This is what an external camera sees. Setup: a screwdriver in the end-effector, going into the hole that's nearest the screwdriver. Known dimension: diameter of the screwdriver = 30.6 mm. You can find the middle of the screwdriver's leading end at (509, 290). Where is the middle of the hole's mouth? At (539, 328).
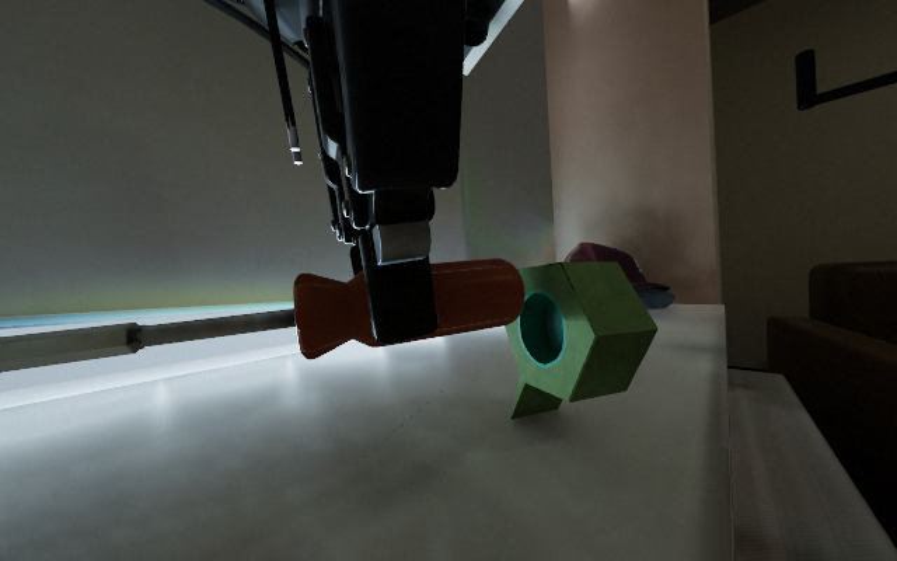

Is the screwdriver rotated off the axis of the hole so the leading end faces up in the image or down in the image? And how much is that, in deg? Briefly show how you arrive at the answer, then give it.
Leading end at (509, 290)
50 mm back along its center line: (403, 303)
If it were straight, that would be at (401, 295)
The difference has a component of 9.0 px down in the image
At about 2.5 px/mm, that's 9.0 / 2.5 = 3.6 mm
Its rear end leans asin(3.6 / 50) = 4° that way, so its leading end points up in the image
Answer: up, 4 degrees
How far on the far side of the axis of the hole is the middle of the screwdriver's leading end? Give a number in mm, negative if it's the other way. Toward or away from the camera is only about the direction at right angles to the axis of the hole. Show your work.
Leading end at (509, 290), hole at (539, 328)
Gap along the axis ≈ 11.6 mm
Pushed straight in, it lands at (530, 289)
Its miss has a component of 4.8 px away from the camera
Scale that way ≈ 1.3 px/mm
Offset = 4.8 / 1.3 = 3.7 mm
Answer: 3.7
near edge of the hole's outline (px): (563, 328)
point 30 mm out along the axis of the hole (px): (479, 333)
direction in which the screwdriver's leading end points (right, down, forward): [0.92, -0.09, 0.38]
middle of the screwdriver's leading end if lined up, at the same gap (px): (517, 330)
